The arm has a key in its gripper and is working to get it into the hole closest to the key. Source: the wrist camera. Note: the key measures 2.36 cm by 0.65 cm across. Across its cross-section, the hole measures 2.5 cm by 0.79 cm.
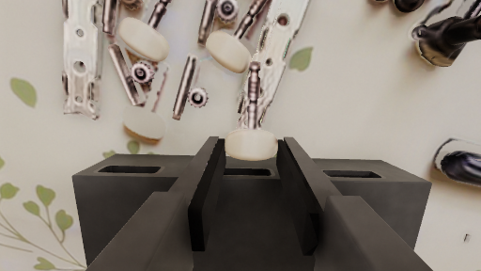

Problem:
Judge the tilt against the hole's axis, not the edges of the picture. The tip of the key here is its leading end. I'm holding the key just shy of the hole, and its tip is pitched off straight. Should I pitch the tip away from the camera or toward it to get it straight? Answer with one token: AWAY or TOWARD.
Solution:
AWAY

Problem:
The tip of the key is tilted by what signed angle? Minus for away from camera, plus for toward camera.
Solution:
+6°

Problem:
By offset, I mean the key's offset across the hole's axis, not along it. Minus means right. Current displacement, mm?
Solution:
-3.0 mm

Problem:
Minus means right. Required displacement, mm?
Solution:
3.0 mm
